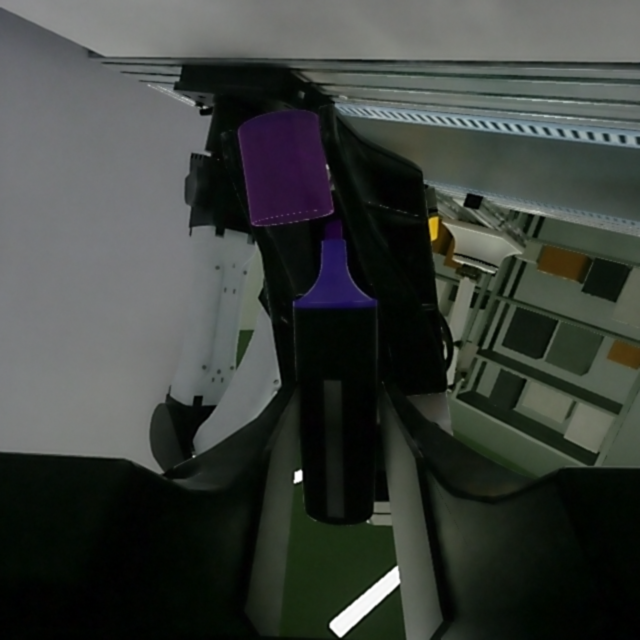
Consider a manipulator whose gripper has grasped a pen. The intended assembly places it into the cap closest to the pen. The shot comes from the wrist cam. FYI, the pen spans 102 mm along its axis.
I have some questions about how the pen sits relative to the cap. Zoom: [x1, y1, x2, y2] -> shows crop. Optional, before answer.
[150, 120, 450, 420]
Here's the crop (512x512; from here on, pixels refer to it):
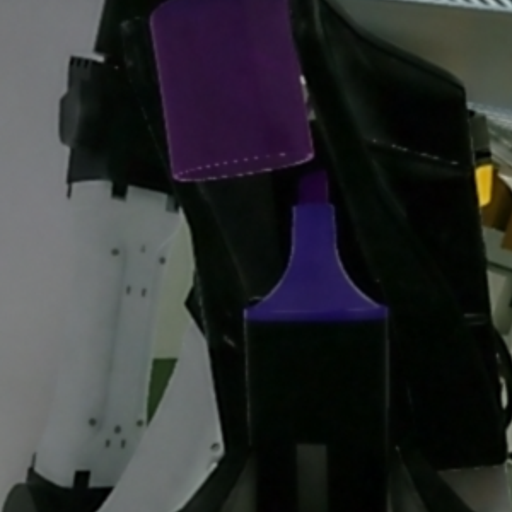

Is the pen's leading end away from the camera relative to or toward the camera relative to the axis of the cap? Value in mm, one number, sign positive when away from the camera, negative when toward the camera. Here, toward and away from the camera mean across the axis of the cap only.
-0.9

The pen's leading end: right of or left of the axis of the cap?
Right

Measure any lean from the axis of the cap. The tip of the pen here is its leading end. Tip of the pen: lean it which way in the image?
Left

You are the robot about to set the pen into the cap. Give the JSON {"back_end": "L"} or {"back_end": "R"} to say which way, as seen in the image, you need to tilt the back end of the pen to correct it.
{"back_end": "R"}

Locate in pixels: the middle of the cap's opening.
(243, 167)

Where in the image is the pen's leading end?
(313, 169)

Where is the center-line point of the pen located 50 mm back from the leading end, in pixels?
(318, 430)

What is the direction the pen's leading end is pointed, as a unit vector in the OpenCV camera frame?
[-0.02, -0.99, -0.12]

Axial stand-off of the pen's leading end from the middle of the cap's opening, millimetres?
2.5 mm

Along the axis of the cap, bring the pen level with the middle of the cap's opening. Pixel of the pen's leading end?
(311, 156)
